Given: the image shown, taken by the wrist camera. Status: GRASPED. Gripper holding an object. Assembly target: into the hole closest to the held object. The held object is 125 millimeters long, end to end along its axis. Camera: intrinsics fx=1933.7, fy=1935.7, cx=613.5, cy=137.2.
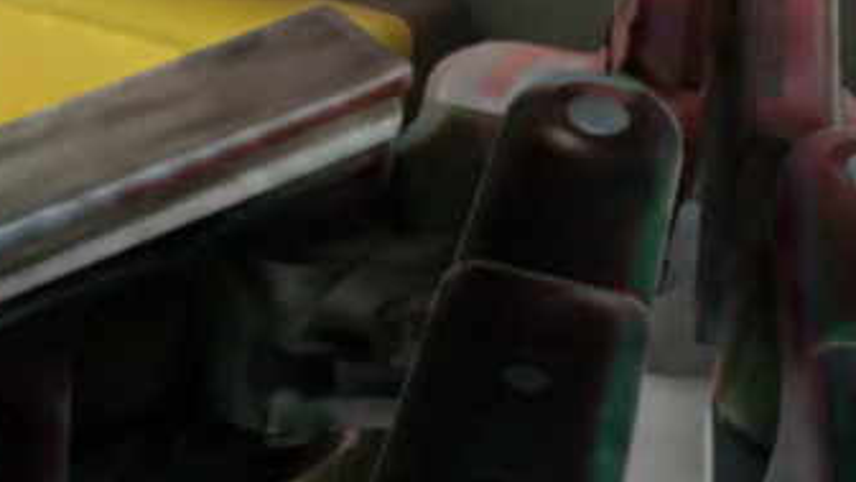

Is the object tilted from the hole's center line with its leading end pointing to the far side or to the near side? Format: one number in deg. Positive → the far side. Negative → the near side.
+16

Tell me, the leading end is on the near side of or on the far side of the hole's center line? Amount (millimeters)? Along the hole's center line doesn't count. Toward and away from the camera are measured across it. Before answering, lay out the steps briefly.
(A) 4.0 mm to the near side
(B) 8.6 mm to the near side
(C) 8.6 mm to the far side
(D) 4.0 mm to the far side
Leading end at (662, 185), hole at (640, 272)
Gap along the axis ≈ 4.7 mm
Pushed straight in, it lands at (651, 227)
Its miss has a component of 46.4 px to the far side
Scale that way ≈ 5.4 px/mm
Offset = 46.4 / 5.4 = 8.6 mm
So: C
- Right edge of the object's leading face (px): (696, 195)
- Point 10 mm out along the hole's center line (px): (664, 180)
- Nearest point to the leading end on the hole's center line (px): (651, 229)
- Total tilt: 16°
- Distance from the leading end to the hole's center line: 8.6 mm
